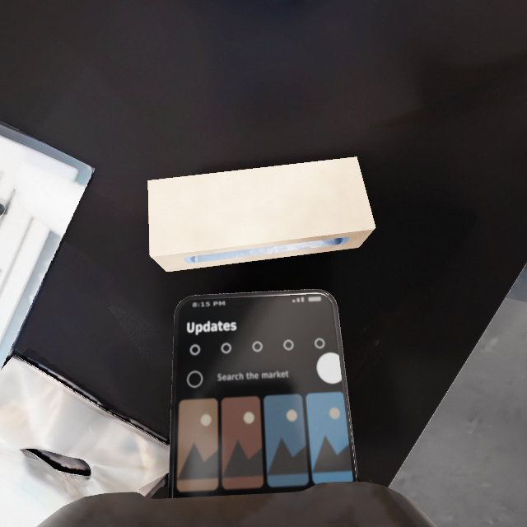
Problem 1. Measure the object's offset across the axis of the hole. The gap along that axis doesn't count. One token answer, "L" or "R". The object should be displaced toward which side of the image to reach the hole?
R

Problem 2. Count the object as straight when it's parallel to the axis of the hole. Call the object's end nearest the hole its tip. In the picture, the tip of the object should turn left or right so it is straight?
left

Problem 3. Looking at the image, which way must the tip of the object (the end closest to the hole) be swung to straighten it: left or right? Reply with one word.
left

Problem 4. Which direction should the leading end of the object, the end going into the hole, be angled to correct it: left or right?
left
